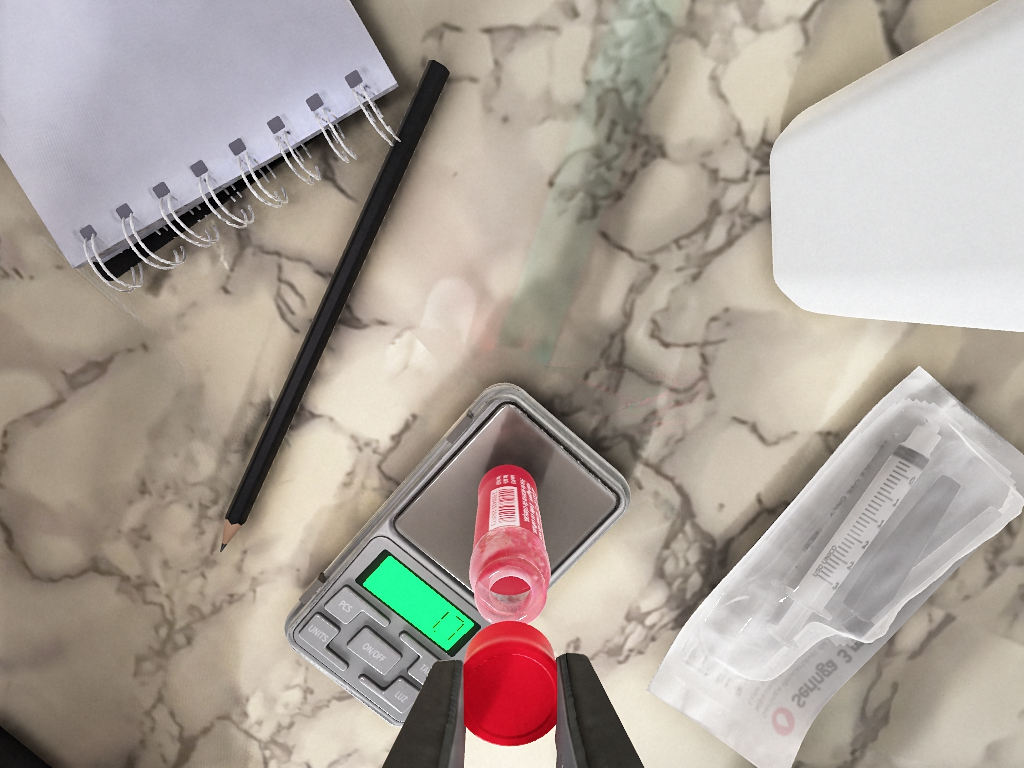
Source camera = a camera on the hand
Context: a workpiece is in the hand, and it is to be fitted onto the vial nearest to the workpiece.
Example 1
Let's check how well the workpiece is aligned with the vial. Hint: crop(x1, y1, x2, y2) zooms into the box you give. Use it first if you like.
crop(430, 520, 640, 730)
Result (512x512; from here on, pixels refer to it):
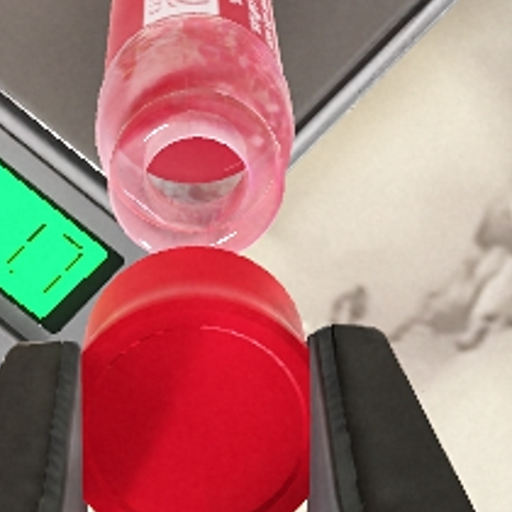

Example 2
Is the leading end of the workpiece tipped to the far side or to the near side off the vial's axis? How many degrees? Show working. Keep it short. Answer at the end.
Leading end at (194, 346)
10 mm back along its center line: (195, 442)
If it were straight, that would be at (197, 450)
The difference has a component of 8.1 px to the near side
At about 13.38 px/mm, that's 8.1 / 13.38 = 0.6 mm
Its rear end leans asin(0.6 / 10) = 3° that way, so its leading end points to the far side
=> Far side, 3°

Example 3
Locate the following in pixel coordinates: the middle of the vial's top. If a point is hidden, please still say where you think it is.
(196, 188)

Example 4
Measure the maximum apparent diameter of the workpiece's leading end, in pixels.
221 px

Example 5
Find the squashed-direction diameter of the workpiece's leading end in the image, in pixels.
204 px

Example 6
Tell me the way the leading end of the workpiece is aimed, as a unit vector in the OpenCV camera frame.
[-0.01, -0.12, 0.99]

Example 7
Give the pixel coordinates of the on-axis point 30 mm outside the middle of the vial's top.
(204, 444)

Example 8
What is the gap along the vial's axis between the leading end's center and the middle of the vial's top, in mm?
20.7 mm

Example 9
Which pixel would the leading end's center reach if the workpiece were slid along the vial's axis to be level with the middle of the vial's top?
(191, 187)
